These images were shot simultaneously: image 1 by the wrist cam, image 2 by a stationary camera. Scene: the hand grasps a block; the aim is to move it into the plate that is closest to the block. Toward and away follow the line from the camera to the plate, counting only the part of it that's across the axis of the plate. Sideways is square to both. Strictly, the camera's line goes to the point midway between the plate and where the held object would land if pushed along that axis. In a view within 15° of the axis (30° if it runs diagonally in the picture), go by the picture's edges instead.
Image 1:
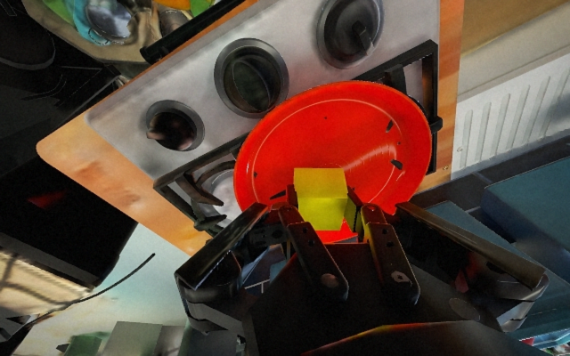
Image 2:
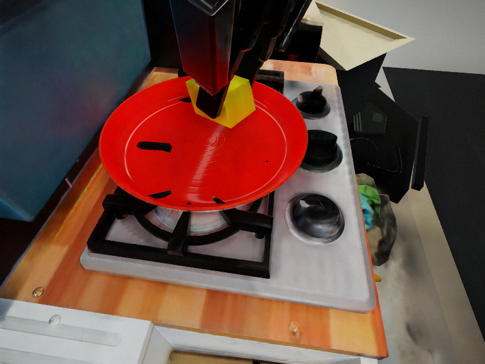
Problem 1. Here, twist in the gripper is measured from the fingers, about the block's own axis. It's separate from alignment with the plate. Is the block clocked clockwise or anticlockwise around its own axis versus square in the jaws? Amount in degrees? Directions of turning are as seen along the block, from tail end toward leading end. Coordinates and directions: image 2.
clockwise, 1°
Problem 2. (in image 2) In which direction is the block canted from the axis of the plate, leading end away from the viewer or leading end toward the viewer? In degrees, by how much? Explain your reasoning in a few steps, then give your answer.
Leading end at (226, 111)
10 mm back along its center line: (226, 101)
If it were straight, that would be at (225, 101)
The difference has a component of 0.6 px away from the viewer
At about 0.66 px/mm, that's 0.6 / 0.66 = 0.9 mm
Its tail end leans asin(0.9 / 10) = 5° that way, so its leading end points toward the viewer
Answer: toward, 5°
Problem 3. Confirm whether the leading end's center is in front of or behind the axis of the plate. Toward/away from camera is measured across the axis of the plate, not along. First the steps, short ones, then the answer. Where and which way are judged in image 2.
Image 2: leading end at (226, 111), plate at (206, 126)
Image 1: leading end at (316, 186), plate at (332, 186)
Let g be the gap along the axis, d the offset away from image 2's camera, and s the offset to the right in image 2
s ≈ 18.7 mm
In image 2 it looks 11.6 mm out along the axis: 0.79 g + 0.62 d - 0.03 s = 11.6
In image 1 it looks -12.6 mm across the axis (right is positive): -0.98 d - 0.22 s = -12.6
Solving: g = 8.6 mm, d = 8.7 mm
Answer: behind
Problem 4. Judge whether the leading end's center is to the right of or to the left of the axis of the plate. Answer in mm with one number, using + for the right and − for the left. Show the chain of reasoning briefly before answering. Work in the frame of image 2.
Leading end at (226, 111), plate at (206, 126)
Gap along the axis ≈ 8.6 mm
Pushed straight in, it lands at (226, 119)
Its miss has a component of 20.4 px to the right
Scale that way ≈ 1.09 px/mm
Offset = 20.4 / 1.09 = 18.7 mm
Answer: 18.7
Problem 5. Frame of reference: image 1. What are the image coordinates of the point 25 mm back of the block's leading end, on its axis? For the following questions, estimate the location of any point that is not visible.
(320, 206)
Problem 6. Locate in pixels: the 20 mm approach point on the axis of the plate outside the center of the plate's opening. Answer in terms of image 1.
(339, 201)
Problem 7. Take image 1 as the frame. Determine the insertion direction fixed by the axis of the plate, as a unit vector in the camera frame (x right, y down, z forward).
[-0.10, -0.60, 0.79]
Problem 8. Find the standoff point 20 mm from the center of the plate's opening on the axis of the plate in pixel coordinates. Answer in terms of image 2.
(204, 107)
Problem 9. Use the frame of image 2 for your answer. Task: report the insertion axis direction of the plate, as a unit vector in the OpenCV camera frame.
[-0.02, 0.64, 0.76]
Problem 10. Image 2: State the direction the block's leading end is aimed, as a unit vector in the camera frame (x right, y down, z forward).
[-0.06, 0.71, 0.70]
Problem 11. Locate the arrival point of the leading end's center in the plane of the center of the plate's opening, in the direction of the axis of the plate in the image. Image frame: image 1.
(314, 180)
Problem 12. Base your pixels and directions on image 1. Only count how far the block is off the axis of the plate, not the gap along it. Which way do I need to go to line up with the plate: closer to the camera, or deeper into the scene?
Deeper into the scene.
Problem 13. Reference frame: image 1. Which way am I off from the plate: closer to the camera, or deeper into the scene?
Closer to the camera.
